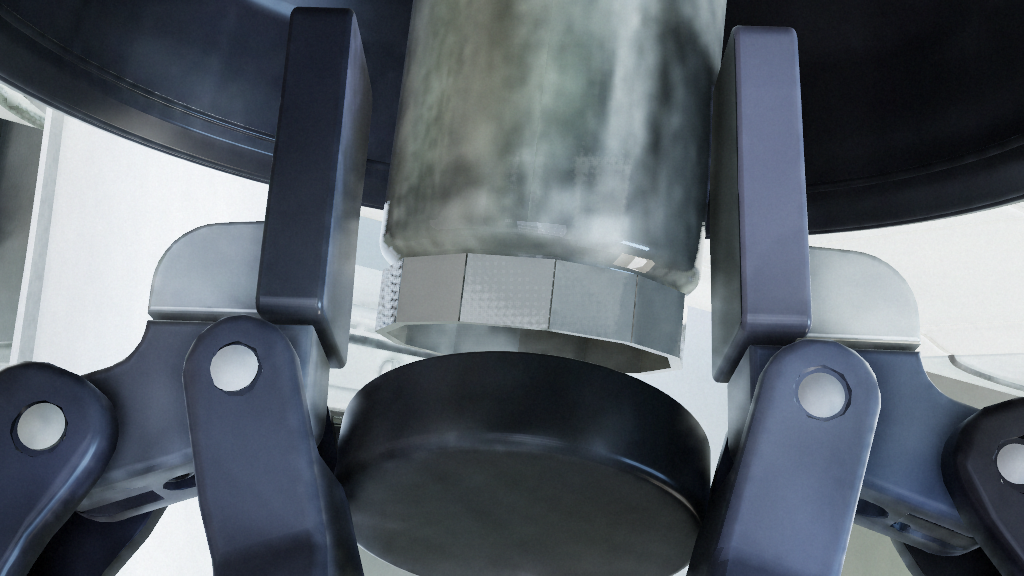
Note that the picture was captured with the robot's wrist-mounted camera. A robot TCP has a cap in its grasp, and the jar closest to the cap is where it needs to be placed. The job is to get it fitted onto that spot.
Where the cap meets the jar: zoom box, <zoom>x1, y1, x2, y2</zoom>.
<zoom>290, 16, 850, 576</zoom>
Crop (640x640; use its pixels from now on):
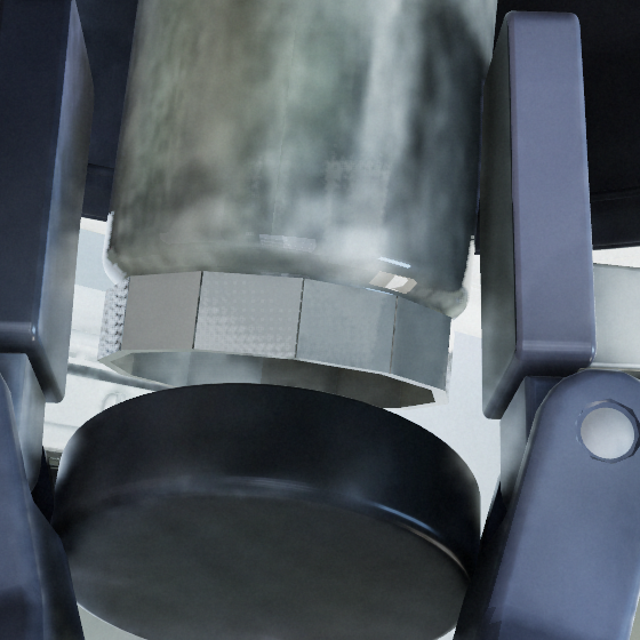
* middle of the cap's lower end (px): (268, 491)
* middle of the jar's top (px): (273, 382)
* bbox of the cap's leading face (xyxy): [60, 380, 480, 579]
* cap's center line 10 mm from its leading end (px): (260, 579)
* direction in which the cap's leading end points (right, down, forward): [0.09, -0.82, 0.56]
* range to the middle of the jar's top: 15.3 cm
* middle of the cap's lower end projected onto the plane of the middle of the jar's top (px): (281, 380)
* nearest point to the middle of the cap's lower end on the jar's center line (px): (261, 492)
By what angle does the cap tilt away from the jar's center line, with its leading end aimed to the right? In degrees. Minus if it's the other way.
-1
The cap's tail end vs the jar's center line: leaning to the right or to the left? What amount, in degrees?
right, 1°
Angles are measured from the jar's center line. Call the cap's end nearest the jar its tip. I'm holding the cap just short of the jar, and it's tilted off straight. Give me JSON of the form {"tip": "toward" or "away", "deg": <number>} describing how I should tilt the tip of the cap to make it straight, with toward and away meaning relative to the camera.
{"tip": "toward", "deg": 24}
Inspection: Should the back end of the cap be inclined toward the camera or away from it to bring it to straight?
The back end should be inclined 24° away from the camera.
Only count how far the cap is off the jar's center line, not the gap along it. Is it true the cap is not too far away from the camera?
Yes
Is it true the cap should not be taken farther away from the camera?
No
